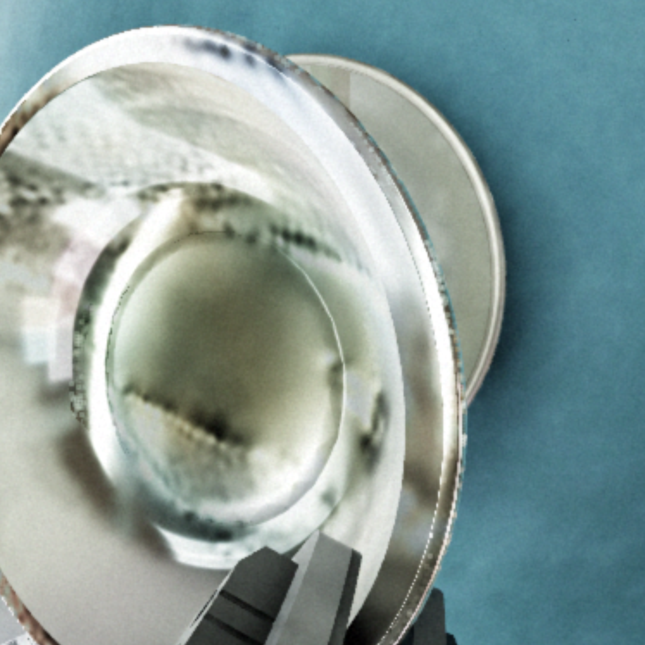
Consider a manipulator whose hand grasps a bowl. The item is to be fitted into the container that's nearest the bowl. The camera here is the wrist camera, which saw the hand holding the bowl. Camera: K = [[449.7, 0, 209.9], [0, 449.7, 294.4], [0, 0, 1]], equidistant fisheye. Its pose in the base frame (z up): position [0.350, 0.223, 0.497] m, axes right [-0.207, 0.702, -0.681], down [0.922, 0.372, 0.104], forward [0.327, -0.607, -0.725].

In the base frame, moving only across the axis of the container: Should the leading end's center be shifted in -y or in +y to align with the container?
-y
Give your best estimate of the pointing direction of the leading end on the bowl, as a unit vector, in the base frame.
[0.18, -0.02, -0.98]
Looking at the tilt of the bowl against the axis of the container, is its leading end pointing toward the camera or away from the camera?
away
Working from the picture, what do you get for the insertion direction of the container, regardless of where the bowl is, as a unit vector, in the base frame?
[0.00, 0.00, -1.00]
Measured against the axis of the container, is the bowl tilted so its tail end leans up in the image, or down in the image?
up
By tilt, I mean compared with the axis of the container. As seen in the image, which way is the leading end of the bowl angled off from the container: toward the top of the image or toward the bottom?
bottom
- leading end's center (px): x=203, y=380
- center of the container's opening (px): x=268, y=277
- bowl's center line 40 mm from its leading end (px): x=61, y=398
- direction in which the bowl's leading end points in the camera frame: [0.62, 0.05, 0.78]
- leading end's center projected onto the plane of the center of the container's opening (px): x=284, y=351
